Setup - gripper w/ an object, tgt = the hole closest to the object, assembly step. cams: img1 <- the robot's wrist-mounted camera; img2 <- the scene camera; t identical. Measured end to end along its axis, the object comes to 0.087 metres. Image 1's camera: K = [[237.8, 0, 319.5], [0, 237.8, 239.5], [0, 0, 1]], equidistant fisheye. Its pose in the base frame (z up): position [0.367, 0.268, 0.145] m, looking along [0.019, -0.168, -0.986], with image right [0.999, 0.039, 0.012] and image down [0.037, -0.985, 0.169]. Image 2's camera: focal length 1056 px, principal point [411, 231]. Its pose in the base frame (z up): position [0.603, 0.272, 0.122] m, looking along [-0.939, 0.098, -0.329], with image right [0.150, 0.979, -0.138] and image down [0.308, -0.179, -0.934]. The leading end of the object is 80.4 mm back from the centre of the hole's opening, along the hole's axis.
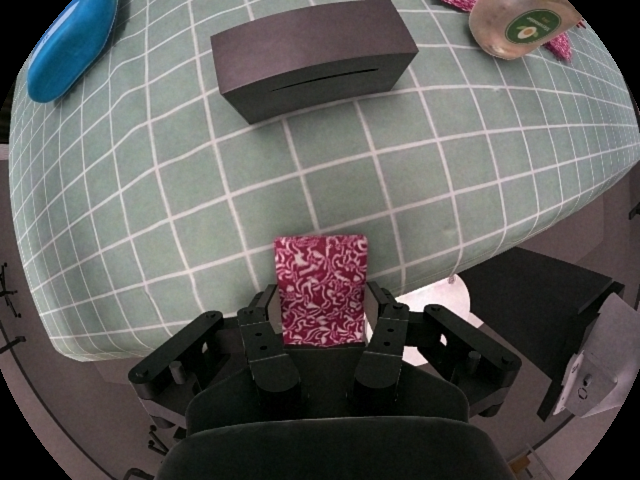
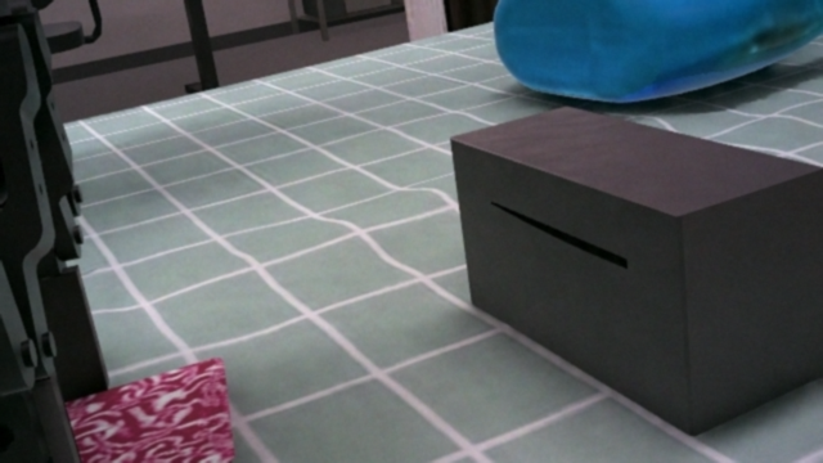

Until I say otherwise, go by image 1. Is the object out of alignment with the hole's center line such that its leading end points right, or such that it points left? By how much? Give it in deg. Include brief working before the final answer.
Leading end at [320, 235]
50 mm back along its center line: [322, 309]
If it were straight, that would be at [341, 309]
The difference has a component of 18.7 px left
At about 1.52 px/mm, that's 18.7 / 1.52 = 12.3 mm
Its rear end leans asin(12.3 / 50) = 14° that way, so its leading end points right
So: 14 degrees right
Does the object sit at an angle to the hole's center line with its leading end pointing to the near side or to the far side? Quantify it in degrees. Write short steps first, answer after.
If it were straight, the object would be seen about 99° from end-on
It's seen about 104° from end-on
Its rear end leans 104 - 99 = 5° to the far side, so its leading end points to the near side
So: 5 degrees to the near side
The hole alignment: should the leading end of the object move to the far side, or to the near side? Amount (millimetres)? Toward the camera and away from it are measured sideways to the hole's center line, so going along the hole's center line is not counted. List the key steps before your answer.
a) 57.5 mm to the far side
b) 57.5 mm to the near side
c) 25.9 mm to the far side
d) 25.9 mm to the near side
Image 1: leading end at [320, 235], hole at [324, 78]
Image 2: leading end at [228, 403], hole at [552, 232]
Let g be the gap along the axis, d the offset away from image 1's camera, and s the offset to the right in image 1
s ≈ -26.1 mm
In image 1 it looks 81.8 mm out along the axis: 0.89 g + 0.46 d + 0.05 s = 81.8
In image 2 it looks 15.7 mm across the axis (down is positive): 0.94 d + 0.33 s = 15.7
Solving: g = 80.0 mm, d = 25.9 mm
So: d
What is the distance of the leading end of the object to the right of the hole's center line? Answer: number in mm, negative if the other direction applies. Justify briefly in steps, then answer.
Leading end at [320, 235], hole at [324, 78]
Gap along the axis ≈ 80.4 mm
Pushed straight in, it lands at [284, 109]
Its miss has a component of 47.4 px left
Scale that way ≈ 1.82 px/mm
Offset = 47.4 / 1.82 = 26.0 mm
So: -26.0
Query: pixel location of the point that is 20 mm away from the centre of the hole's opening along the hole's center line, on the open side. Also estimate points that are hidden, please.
[336, 111]
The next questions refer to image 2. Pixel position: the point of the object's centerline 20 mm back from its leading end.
[147, 428]
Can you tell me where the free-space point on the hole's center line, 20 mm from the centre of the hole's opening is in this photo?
[481, 254]
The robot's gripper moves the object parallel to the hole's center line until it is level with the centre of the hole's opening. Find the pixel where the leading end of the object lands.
[511, 306]
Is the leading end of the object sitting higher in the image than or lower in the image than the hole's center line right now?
Lower
